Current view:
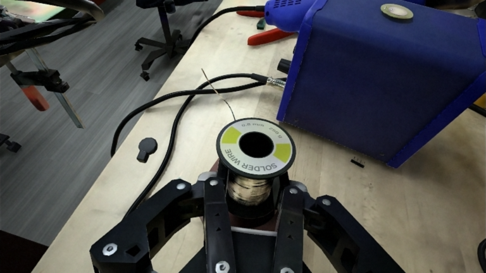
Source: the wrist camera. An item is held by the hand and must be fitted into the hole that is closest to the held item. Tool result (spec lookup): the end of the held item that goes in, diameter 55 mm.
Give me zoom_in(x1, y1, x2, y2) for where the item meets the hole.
zoom_in(130, 50, 340, 260)
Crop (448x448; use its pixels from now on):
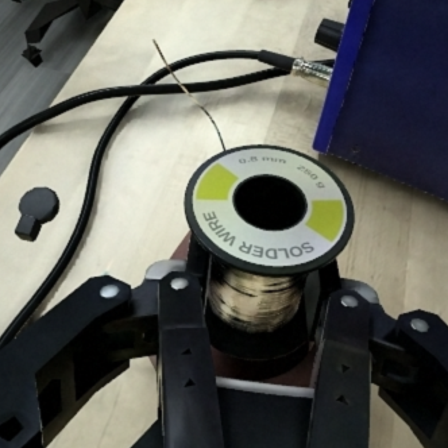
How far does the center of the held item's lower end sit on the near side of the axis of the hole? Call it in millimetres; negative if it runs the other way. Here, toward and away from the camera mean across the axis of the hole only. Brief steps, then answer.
Leading end at (252, 294), hole at (250, 307)
Gap along the axis ≈ 4.8 mm
Pushed straight in, it lands at (251, 299)
Its miss has a component of 8.1 px to the far side
Scale that way ≈ 2.35 px/mm
Offset = 8.1 / 2.35 = 3.4 mm
Final answer: -3.4
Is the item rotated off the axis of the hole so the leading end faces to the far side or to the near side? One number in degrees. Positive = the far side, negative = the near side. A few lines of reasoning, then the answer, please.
If it were straight, the item would be seen about 25° from end-on
It's seen about 33° from end-on
Its tail end leans 33 - 25 = 8° to the far side, so its leading end points to the near side
Final answer: -8
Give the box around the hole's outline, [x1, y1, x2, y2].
[179, 245, 320, 380]
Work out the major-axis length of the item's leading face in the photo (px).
139 px
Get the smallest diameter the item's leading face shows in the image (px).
120 px
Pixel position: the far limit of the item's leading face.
(262, 240)
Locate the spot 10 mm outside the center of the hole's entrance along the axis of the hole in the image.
(252, 296)
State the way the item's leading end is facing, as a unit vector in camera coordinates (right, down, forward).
[-0.09, 0.69, 0.72]
